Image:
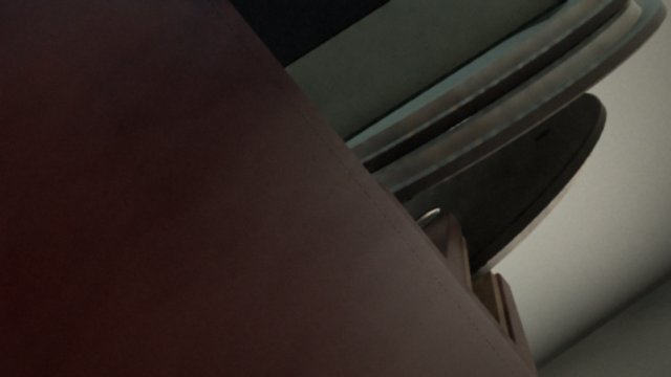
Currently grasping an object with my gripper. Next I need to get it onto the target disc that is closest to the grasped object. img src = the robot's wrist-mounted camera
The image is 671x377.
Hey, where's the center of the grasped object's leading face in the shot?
(419, 222)

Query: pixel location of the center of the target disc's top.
(458, 127)

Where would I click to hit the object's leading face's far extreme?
(407, 187)

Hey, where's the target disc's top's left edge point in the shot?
(274, 239)

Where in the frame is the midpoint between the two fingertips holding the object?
(427, 288)

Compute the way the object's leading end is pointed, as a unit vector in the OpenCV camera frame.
[-0.63, -0.77, -0.12]

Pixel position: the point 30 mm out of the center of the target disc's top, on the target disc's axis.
(527, 241)

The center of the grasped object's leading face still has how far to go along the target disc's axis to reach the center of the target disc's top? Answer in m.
0.0149 m

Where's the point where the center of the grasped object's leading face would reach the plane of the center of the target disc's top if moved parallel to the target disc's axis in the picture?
(385, 167)

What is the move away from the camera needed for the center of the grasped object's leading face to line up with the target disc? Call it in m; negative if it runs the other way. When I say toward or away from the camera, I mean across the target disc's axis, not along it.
-0.0050

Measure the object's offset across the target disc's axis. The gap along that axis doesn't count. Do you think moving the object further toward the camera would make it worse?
No

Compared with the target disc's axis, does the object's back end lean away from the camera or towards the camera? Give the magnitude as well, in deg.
0 degrees

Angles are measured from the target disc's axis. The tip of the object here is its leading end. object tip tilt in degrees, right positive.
-7

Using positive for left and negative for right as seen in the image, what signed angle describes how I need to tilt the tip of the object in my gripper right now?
-7°
